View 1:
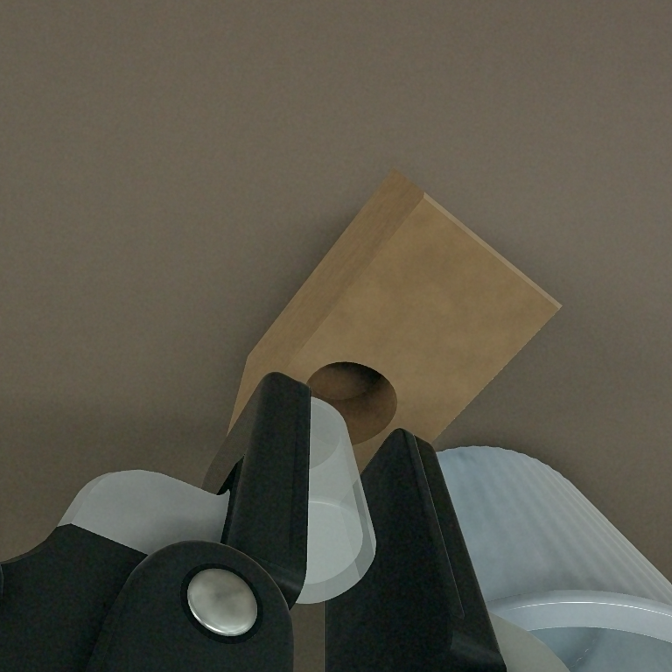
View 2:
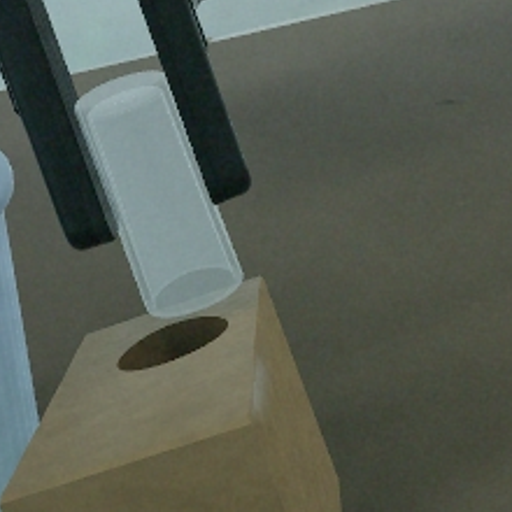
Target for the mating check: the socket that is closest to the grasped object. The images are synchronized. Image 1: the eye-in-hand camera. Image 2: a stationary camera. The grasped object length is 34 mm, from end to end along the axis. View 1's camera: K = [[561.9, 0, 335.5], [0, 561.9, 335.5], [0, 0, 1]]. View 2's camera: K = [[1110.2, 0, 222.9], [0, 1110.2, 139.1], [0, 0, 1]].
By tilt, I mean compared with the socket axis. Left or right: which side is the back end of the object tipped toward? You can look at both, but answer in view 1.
Right
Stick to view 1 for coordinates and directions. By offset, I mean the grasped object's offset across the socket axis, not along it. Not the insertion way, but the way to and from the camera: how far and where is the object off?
3.5 mm too far from the camera
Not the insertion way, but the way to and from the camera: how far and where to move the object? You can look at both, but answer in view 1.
3.5 mm closer to the camera
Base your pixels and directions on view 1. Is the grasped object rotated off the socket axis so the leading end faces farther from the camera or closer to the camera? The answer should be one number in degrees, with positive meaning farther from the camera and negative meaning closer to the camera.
8.8
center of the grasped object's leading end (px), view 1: [301, 436]
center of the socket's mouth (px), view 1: [347, 405]
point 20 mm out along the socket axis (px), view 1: [355, 470]
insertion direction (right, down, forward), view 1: [-0.04, -0.38, 0.92]
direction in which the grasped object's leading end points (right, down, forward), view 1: [-0.10, -0.23, 0.97]
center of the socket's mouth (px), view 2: [172, 341]
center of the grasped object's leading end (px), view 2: [194, 290]
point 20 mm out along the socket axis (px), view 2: [124, 219]
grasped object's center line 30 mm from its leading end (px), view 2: [129, 115]
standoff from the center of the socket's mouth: 4.3 mm
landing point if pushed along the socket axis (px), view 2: [204, 315]
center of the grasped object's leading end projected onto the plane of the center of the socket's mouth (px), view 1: [302, 423]
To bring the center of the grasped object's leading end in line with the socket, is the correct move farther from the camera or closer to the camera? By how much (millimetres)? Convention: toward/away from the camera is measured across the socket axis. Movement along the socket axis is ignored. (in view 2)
closer, 7.0 mm
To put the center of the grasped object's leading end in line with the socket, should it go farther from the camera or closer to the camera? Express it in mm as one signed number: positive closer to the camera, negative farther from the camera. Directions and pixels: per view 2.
7.0
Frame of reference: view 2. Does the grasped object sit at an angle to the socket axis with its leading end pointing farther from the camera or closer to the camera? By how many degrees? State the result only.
farther, 9.7°
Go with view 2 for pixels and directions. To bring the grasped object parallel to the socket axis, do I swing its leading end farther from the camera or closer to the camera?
closer
